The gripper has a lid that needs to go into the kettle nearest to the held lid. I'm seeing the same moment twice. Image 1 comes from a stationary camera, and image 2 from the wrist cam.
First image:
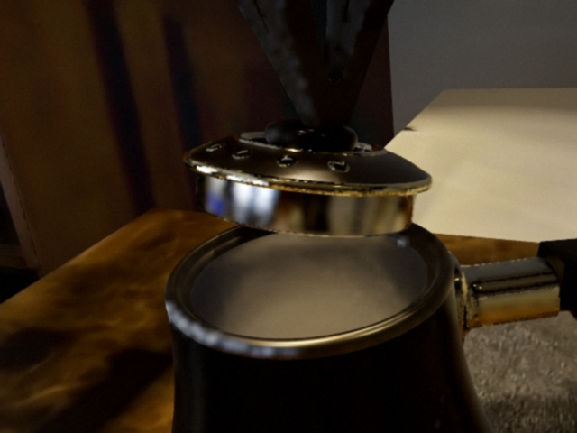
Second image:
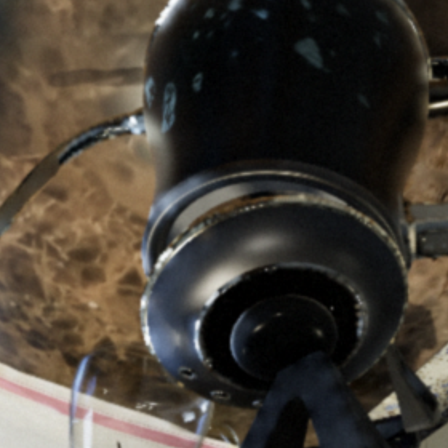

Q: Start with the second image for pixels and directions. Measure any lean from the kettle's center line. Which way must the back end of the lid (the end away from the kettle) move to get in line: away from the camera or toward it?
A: Away from the camera

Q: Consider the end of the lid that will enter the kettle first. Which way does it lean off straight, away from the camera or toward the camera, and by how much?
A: Away from the camera, 12°

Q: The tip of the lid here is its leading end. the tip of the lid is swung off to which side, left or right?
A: left

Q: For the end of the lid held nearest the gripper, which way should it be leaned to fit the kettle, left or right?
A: left

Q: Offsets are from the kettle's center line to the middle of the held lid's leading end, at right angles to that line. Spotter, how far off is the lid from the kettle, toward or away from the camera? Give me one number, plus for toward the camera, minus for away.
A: +10 mm

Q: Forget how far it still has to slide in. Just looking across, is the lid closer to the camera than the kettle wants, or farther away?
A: closer
